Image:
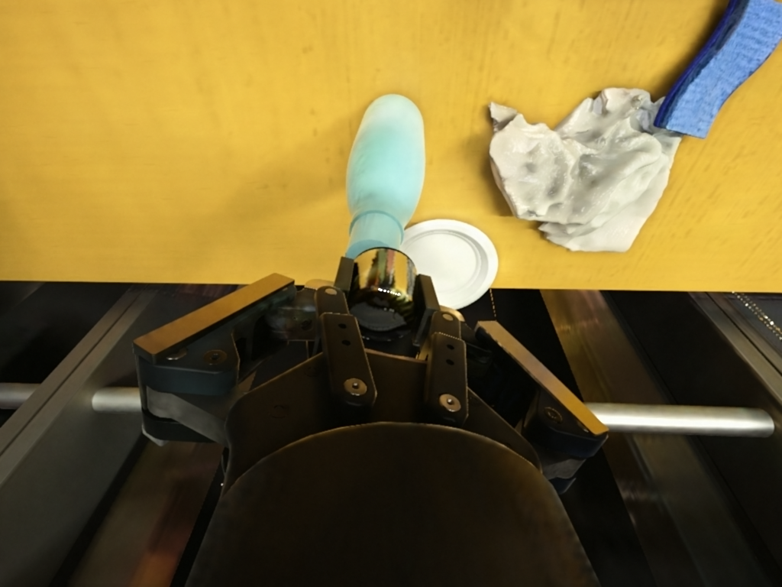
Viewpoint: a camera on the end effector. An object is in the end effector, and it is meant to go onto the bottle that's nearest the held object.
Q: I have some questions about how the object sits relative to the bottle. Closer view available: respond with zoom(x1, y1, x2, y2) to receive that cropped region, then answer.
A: zoom(290, 200, 450, 360)
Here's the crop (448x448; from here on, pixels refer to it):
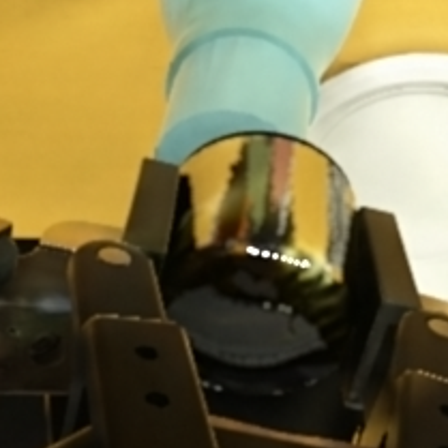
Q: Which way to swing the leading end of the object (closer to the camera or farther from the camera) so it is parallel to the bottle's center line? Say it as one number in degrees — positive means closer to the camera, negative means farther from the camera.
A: 0
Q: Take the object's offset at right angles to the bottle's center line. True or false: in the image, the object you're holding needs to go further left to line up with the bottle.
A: True
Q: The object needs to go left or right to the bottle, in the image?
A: Left
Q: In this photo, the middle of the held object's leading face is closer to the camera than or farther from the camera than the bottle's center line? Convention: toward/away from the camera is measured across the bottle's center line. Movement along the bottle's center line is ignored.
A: closer
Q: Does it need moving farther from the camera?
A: Yes.
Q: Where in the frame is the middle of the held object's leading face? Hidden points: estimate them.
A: (262,205)
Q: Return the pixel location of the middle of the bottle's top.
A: (228,175)
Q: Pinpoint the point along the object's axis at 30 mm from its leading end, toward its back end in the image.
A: (250,313)
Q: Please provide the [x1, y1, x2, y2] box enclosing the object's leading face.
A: [170, 129, 354, 273]
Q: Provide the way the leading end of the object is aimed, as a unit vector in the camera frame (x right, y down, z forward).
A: [0.05, -0.66, 0.75]
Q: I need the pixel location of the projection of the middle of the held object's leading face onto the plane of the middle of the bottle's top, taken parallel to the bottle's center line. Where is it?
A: (267,162)
